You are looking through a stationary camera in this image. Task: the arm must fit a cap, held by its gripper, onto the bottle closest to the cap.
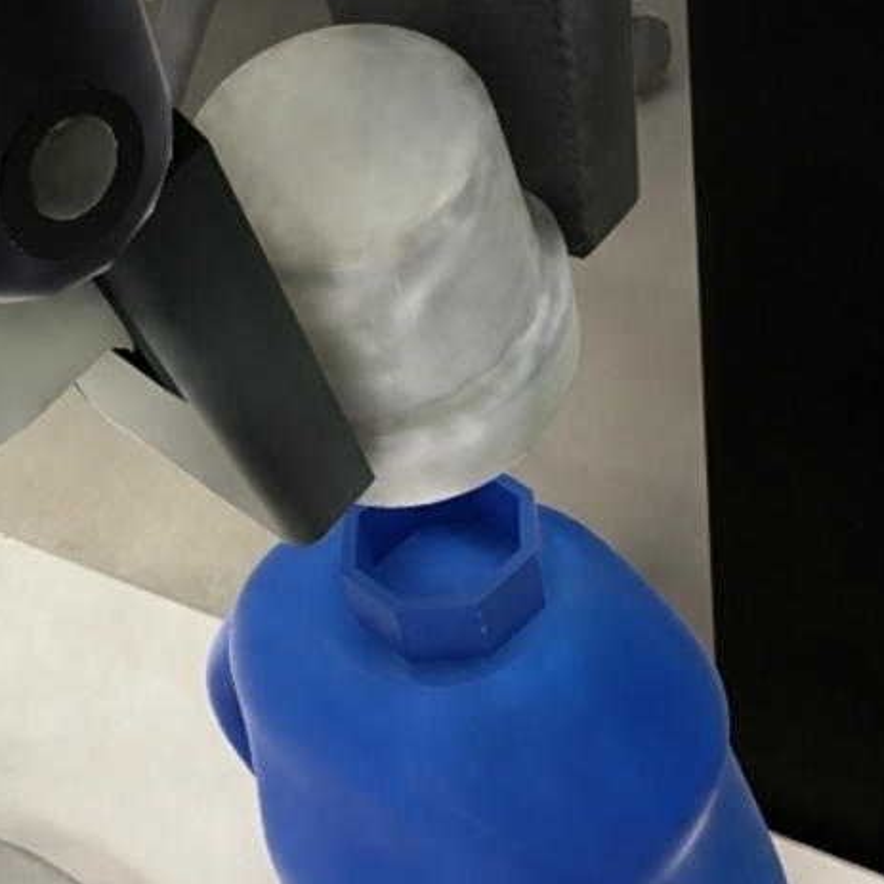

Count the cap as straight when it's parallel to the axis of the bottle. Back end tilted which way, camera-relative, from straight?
Toward the camera.

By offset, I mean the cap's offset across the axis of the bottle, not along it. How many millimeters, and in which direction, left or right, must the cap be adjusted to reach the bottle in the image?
1.2 mm, left

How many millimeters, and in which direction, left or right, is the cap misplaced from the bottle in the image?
1.2 mm, right

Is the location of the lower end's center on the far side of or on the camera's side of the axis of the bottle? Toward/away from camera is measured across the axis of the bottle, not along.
Camera's side

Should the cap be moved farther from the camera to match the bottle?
Yes

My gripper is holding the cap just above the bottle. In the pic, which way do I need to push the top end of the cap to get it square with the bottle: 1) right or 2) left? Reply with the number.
1

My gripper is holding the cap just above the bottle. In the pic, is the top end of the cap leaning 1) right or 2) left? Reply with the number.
2

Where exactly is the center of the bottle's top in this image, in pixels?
(437, 530)

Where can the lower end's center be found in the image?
(409, 356)

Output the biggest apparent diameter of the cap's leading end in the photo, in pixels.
343 px

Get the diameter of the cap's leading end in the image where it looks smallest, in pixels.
284 px

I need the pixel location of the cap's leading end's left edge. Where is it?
(246, 404)

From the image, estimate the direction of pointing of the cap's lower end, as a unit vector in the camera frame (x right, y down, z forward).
[0.19, 0.43, 0.88]

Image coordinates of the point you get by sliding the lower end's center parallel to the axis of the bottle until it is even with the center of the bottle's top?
(475, 627)

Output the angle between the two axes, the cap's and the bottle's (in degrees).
15 deg
